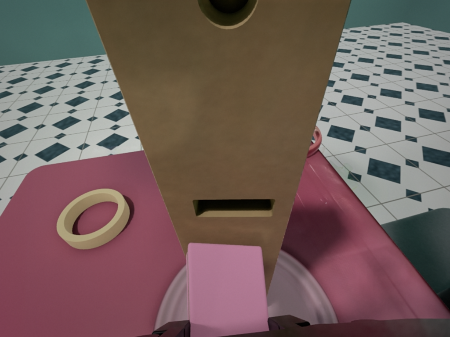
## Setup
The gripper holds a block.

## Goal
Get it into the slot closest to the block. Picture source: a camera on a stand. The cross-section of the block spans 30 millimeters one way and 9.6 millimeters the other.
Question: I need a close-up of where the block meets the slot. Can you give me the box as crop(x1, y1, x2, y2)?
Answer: crop(160, 147, 350, 337)
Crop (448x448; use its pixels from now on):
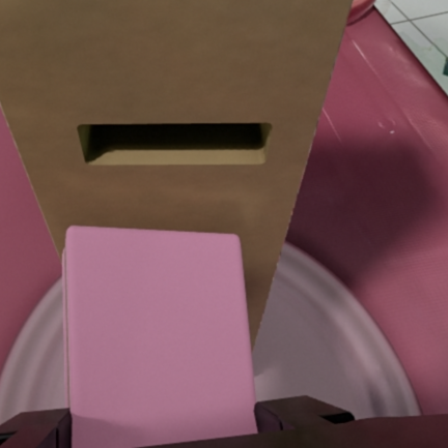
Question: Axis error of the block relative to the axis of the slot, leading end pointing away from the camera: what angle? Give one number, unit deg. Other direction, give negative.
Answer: 2
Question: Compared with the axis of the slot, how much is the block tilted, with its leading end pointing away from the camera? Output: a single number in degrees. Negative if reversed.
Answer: 2
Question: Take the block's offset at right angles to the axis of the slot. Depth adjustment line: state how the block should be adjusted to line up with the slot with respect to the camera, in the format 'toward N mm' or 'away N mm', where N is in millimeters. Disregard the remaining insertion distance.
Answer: toward 14 mm
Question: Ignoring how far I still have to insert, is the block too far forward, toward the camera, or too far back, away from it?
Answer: It's too far back.
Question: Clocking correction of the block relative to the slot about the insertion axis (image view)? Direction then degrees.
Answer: CCW 14 deg
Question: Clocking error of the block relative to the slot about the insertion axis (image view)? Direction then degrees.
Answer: CW 14 deg
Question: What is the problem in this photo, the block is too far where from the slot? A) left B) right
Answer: A
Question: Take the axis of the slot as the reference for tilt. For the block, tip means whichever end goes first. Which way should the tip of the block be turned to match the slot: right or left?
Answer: Right
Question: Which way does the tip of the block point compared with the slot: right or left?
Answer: Left
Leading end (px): (150, 241)
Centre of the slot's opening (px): (174, 144)
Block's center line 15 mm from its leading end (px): (155, 332)
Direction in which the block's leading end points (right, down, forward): [-0.05, -0.67, 0.75]
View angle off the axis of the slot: 54°
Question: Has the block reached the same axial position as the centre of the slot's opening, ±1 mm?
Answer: No
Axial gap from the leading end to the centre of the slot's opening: 11 mm
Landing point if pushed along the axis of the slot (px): (152, 188)
